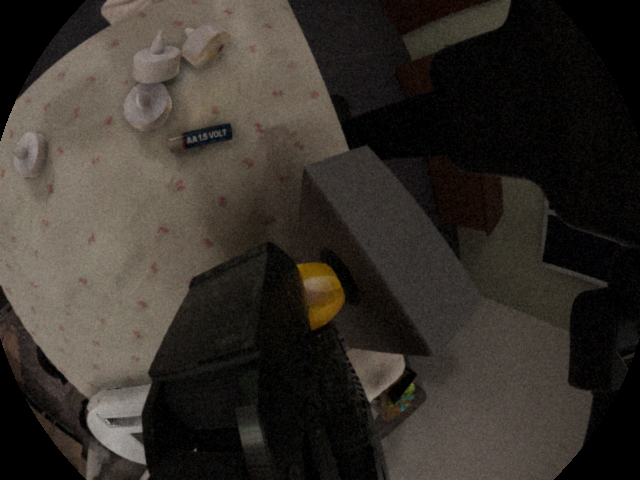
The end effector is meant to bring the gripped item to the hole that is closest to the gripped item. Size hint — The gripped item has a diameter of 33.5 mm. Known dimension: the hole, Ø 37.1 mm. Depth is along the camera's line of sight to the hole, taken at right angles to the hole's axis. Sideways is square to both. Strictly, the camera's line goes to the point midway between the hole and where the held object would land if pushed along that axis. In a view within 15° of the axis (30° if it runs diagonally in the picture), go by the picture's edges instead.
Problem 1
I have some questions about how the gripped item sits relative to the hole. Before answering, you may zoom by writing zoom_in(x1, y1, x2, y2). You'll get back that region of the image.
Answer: zoom_in(300, 230, 430, 360)
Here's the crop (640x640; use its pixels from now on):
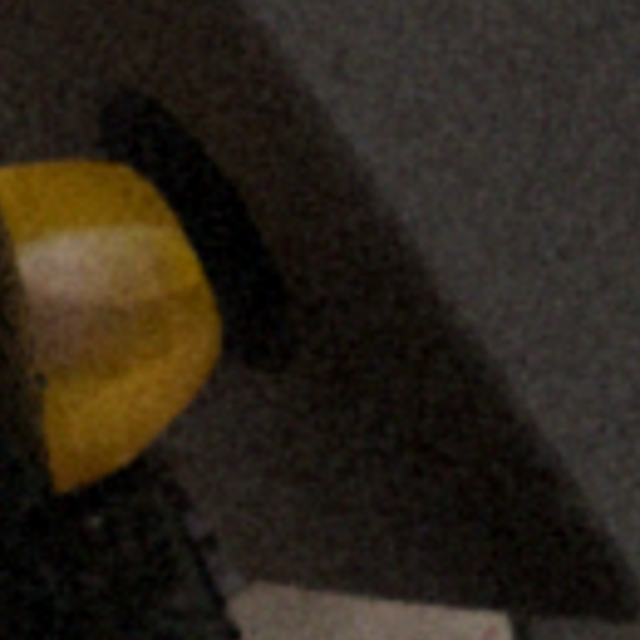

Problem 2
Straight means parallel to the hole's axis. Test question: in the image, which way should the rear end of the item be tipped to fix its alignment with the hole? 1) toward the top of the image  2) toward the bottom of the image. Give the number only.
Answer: 2
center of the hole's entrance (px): (190, 234)
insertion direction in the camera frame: [0.83, -0.44, 0.33]

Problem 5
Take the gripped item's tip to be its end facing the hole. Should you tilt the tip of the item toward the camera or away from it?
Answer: away

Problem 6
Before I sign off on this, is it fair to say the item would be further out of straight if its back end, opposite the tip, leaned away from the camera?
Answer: Yes

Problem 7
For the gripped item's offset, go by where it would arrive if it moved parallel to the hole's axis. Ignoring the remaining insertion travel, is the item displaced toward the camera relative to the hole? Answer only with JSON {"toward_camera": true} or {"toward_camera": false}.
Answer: {"toward_camera": true}

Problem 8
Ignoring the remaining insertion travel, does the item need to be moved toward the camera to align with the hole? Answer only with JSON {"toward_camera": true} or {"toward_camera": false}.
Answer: {"toward_camera": false}
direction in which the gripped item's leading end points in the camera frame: [0.90, -0.43, 0.01]
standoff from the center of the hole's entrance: 4.0 mm
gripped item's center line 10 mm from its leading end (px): (105, 294)
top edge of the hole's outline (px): (103, 93)
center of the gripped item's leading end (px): (193, 252)
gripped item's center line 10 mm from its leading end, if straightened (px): (112, 302)
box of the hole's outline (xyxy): [98, 85, 294, 375]
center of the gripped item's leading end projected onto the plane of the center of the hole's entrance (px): (225, 232)
